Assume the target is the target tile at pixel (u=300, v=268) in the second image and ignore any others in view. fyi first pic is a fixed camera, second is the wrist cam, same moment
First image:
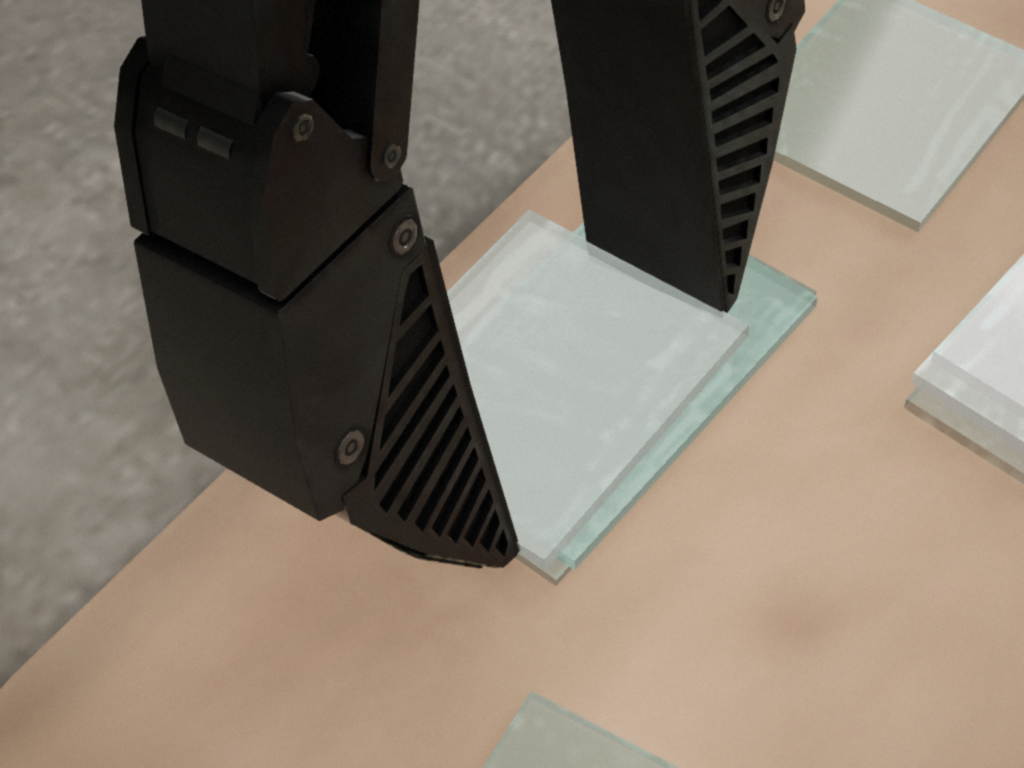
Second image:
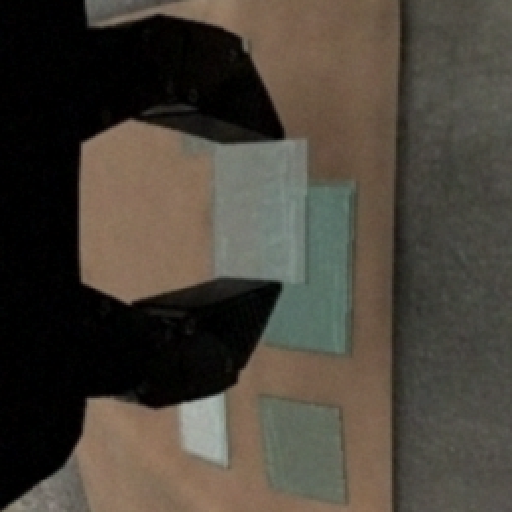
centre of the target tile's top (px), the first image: (601, 357)
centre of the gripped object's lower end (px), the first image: (537, 383)
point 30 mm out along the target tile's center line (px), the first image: (605, 249)
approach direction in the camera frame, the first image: [0.02, 0.58, 0.81]
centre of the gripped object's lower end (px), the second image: (259, 210)
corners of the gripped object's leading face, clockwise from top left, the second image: (215, 144), (311, 139), (309, 282), (215, 275)
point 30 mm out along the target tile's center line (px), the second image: (263, 277)
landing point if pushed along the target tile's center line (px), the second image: (290, 210)
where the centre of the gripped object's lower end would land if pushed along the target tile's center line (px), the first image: (538, 468)
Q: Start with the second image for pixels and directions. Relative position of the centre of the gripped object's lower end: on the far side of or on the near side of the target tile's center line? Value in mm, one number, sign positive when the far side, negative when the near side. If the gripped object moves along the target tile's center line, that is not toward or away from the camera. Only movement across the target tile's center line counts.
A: +2
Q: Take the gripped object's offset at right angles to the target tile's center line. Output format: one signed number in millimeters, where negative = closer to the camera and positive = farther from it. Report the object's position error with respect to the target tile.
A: 2
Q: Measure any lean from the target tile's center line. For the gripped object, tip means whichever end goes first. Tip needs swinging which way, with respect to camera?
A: Toward the camera.
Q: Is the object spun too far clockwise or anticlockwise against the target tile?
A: anticlockwise
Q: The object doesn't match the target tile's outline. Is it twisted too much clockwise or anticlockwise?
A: anticlockwise
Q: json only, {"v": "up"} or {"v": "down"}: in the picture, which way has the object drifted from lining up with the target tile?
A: {"v": "up"}
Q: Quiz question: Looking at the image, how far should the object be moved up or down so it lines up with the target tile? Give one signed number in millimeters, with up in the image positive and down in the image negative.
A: -26 mm
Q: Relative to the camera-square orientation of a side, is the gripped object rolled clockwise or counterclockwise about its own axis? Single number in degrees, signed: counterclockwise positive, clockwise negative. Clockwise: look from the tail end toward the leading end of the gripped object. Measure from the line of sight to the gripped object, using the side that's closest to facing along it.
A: -1.5
